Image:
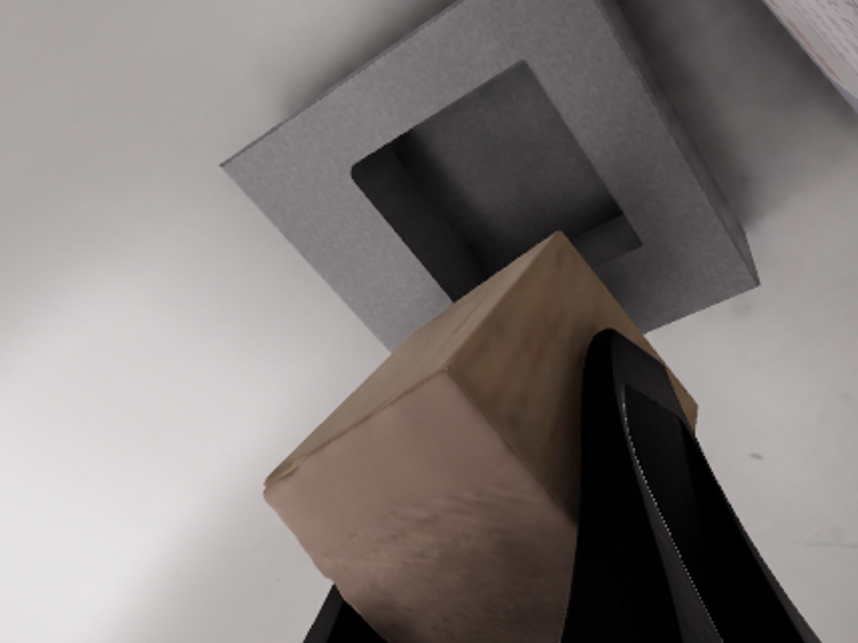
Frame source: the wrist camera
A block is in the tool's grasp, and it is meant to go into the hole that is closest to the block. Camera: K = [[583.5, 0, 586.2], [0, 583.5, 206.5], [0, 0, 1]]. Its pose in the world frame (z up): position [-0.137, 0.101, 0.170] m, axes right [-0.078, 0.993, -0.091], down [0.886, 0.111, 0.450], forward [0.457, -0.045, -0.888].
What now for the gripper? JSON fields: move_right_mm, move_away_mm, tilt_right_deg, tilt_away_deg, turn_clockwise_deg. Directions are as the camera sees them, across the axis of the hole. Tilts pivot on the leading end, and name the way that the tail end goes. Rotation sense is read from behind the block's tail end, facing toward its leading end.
{"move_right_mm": -27.1, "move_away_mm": -31.3, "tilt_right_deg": 11, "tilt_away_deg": 4, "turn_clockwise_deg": 9}
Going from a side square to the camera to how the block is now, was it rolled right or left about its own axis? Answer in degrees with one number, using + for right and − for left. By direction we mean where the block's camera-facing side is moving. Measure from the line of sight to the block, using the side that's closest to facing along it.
25
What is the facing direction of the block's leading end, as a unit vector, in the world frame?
[0.11, 0.18, -0.98]
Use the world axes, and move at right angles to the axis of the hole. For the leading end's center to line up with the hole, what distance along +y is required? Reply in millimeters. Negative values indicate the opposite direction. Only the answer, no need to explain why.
-19.1
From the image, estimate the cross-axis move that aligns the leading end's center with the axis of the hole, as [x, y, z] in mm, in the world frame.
[-36.7, -19.1, 0.0]
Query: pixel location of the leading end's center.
(547, 367)
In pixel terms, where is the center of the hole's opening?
(495, 207)
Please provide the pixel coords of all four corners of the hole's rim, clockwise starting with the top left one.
(344, 170), (524, 58), (643, 245), (472, 325)
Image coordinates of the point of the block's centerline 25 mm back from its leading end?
(512, 429)
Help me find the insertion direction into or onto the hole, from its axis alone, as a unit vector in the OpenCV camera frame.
[0.09, -0.45, 0.89]
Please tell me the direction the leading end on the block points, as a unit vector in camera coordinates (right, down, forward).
[0.26, -0.32, 0.91]
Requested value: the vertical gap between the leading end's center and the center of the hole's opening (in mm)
19.1
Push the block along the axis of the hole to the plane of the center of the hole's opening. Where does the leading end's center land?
(556, 323)
